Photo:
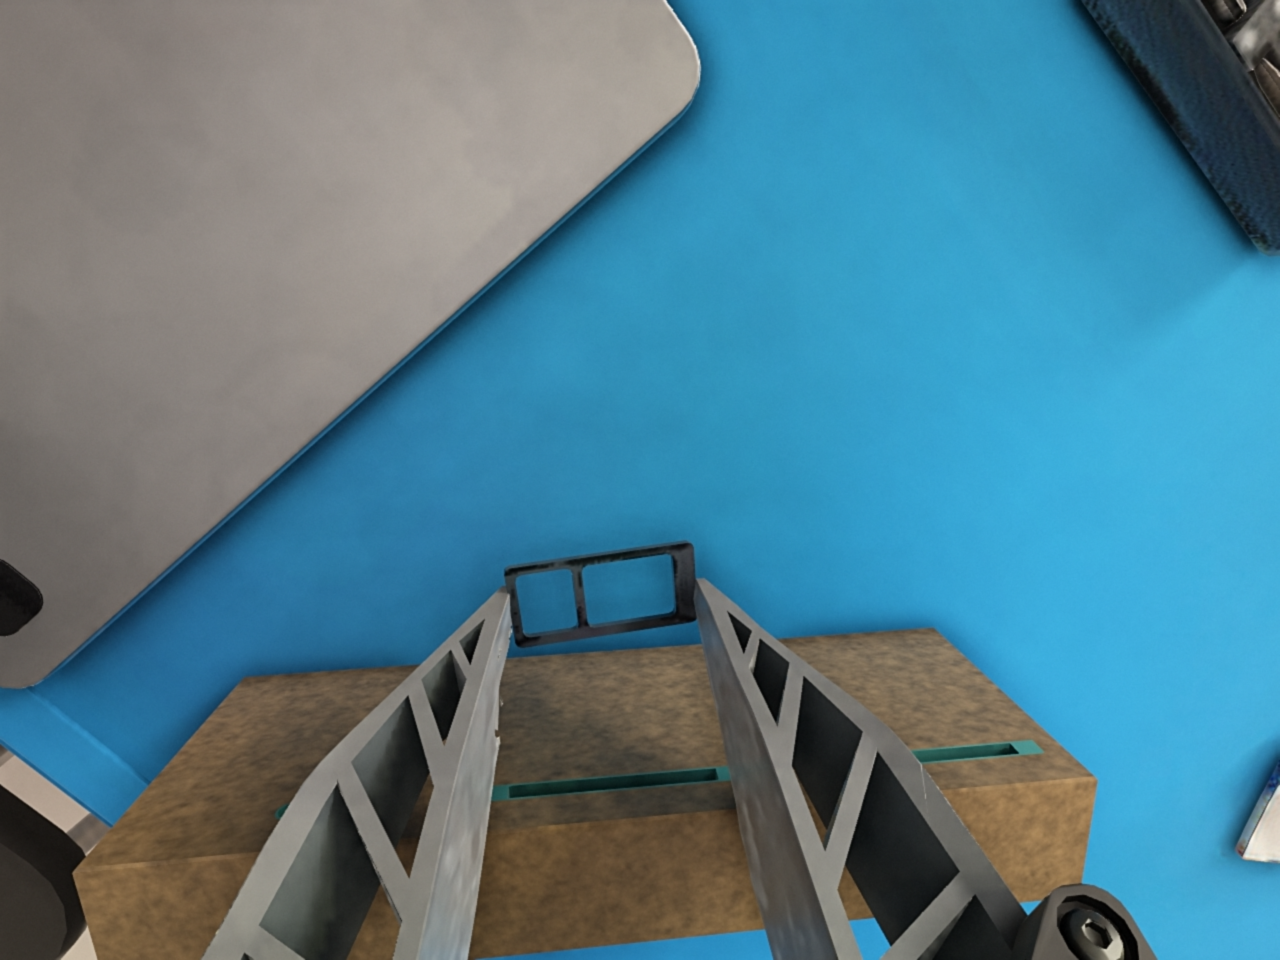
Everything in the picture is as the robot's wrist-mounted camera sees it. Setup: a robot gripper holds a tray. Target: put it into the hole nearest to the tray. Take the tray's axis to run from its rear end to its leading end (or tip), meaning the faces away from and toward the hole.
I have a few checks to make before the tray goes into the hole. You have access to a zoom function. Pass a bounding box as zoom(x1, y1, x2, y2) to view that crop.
zoom(440, 510, 780, 850)
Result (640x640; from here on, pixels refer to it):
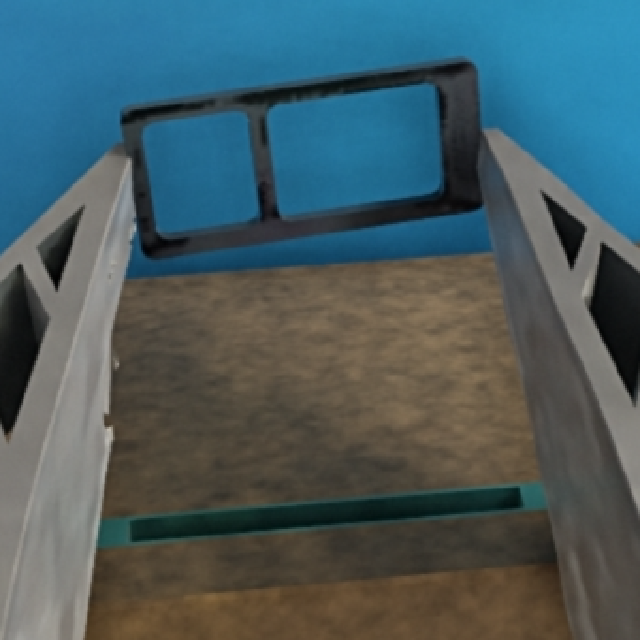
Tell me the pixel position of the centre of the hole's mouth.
x=327, y=513
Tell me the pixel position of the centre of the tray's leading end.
x=317, y=231
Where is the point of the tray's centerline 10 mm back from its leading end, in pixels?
x=311, y=126
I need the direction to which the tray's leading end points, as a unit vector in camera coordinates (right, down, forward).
[0.04, 0.96, 0.27]
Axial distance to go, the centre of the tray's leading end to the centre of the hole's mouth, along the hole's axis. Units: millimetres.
18.6 mm
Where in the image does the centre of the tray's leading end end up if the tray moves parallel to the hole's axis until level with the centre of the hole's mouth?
x=326, y=416
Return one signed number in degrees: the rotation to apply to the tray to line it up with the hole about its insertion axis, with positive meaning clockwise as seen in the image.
9
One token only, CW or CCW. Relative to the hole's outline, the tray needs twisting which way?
CW
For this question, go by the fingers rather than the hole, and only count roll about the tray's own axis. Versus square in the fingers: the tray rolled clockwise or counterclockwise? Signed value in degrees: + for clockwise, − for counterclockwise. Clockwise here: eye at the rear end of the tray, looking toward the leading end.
-9
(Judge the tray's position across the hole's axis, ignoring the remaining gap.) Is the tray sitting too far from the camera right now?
Yes
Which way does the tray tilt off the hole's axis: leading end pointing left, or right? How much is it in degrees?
0 degrees
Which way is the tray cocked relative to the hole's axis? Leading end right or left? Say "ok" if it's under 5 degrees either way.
ok
